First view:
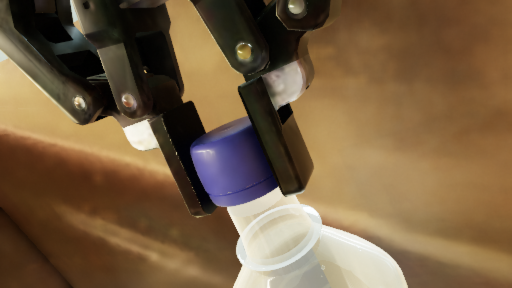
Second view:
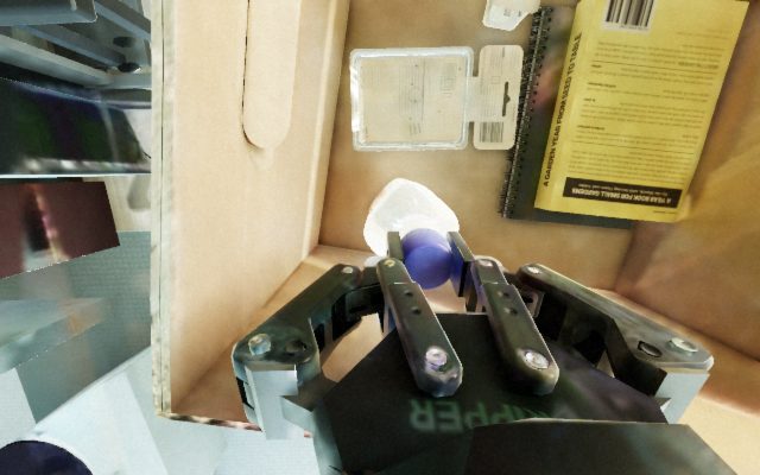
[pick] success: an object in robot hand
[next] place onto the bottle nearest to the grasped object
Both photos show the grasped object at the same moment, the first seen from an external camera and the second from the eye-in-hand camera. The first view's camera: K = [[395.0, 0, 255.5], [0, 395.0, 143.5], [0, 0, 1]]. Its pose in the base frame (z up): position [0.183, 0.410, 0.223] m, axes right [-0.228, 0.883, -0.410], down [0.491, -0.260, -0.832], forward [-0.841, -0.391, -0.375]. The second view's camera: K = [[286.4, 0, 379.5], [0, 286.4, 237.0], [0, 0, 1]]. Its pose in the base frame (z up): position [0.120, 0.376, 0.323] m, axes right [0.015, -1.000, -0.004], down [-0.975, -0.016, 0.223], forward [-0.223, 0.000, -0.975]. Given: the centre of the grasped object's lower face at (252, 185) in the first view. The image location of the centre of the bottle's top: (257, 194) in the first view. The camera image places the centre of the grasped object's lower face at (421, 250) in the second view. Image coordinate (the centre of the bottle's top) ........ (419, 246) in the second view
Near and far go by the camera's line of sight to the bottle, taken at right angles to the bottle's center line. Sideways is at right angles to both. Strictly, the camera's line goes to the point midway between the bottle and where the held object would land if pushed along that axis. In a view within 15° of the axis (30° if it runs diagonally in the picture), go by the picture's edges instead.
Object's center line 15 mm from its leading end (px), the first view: (235, 147)
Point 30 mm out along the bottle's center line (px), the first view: (218, 120)
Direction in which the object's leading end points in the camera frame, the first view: [0.38, 0.90, 0.22]
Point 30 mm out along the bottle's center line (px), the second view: (427, 261)
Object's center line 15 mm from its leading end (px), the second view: (425, 261)
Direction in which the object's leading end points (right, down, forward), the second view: [-0.01, -0.38, 0.92]
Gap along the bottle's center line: 2.9 mm
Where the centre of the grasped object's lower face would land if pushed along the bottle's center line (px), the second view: (421, 248)
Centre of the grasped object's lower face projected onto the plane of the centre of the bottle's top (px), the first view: (255, 192)
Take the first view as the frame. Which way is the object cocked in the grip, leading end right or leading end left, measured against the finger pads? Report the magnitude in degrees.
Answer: 0 degrees
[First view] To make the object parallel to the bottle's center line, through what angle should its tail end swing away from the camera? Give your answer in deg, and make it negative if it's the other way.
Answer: -9
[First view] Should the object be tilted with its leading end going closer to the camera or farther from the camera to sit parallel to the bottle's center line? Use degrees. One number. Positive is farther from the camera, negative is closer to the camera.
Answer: 9
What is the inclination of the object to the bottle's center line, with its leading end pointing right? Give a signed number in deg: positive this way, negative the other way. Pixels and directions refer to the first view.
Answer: -4
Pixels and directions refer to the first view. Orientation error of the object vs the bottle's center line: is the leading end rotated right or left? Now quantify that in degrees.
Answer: 4 degrees left
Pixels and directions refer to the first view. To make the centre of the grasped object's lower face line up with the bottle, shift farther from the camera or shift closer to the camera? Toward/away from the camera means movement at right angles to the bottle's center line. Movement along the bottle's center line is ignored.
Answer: Closer
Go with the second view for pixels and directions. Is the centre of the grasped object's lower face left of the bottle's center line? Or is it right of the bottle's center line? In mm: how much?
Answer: 0.1 mm right
